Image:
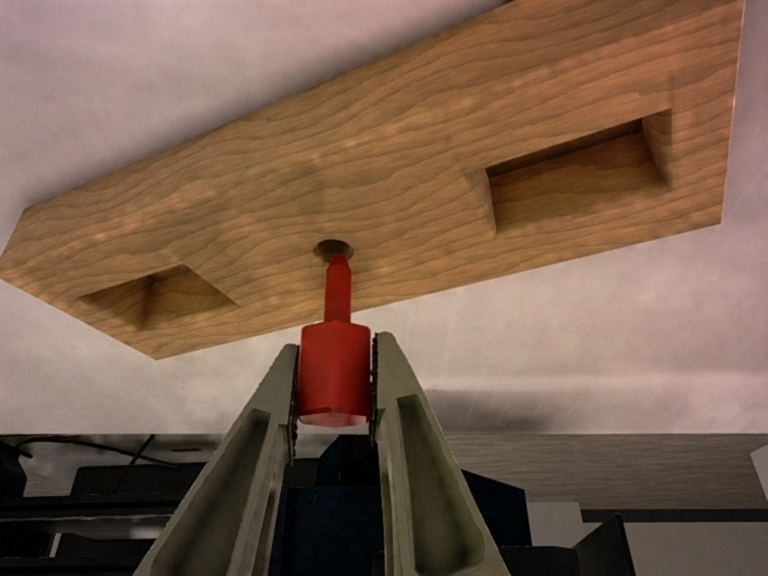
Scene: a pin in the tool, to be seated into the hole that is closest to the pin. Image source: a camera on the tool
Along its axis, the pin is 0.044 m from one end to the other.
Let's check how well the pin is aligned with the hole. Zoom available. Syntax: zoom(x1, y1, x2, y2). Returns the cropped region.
zoom(240, 230, 400, 390)
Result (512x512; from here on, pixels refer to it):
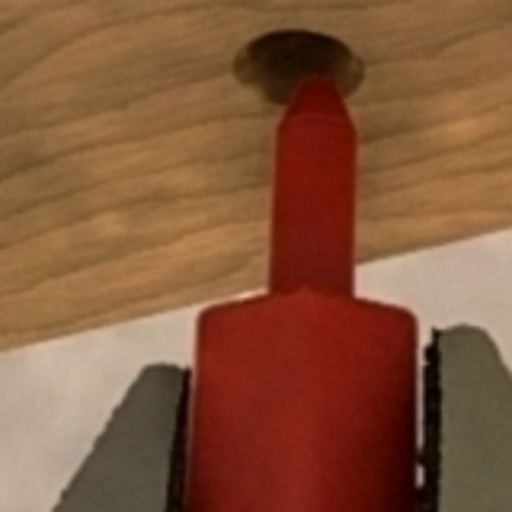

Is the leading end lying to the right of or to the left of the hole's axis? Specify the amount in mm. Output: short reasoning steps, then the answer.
Leading end at x=318, y=82, hole at x=299, y=70
Gap along the axis ≈ 1.2 mm
Pushed straight in, it lands at x=318, y=71
Its miss has a component of 19.7 px to the right
Scale that way ≈ 11.88 px/mm
Offset = 19.7 / 11.88 = 1.7 mm
Answer: 1.7 mm right

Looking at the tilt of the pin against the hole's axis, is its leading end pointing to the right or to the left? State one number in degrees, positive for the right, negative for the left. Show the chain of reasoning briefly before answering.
Leading end at x=318, y=82
30 mm back along its center line: x=306, y=425
If it were straight, that would be at x=300, y=406
The difference has a component of 7.3 px to the right
At about 13.28 px/mm, that's 7.3 / 13.28 = 0.5 mm
Its rear end leans asin(0.5 / 30) = 1° that way, so its leading end points to the left
Answer: -1

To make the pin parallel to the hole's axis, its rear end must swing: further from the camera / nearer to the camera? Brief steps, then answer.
Leading end at x=318, y=82
30 mm back along its center line: x=306, y=425
If it were straight, that would be at x=300, y=406
The difference has a component of 21.3 px further from the camera
At about 5.71 px/mm, that's 21.3 / 5.71 = 3.7 mm
Its rear end leans asin(3.7 / 30) = 7° that way, so its leading end points nearer to the camera
Answer: nearer

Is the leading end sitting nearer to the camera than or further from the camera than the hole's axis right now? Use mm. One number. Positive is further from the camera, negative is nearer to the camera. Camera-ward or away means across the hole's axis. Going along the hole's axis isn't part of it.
0.0

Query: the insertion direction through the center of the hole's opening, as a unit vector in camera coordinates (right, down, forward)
[0.00, -0.84, 0.55]

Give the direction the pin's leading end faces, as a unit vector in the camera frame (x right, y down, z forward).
[-0.01, -0.90, 0.44]

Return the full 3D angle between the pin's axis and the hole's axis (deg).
7
